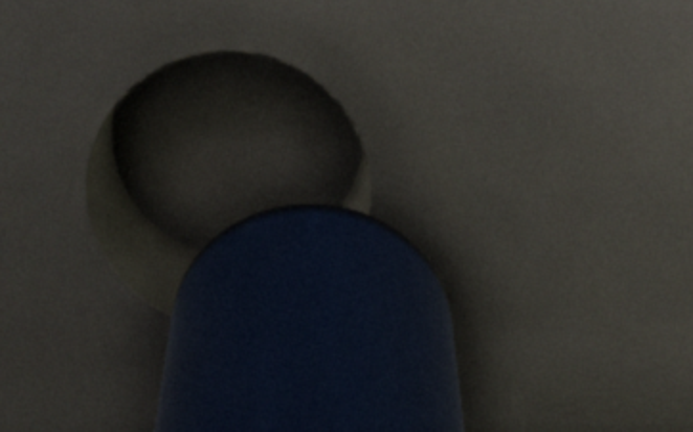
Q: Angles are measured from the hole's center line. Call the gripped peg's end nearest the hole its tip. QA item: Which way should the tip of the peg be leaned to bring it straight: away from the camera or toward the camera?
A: The tip should be leaned 11° away from the camera.

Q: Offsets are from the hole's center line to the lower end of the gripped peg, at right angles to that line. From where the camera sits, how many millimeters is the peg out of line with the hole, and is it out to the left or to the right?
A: 5.4 mm, to the right

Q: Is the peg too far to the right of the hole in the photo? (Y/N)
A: Y

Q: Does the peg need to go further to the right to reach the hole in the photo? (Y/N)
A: N

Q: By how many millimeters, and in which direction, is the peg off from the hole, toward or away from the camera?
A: 6.1 mm away from the camera
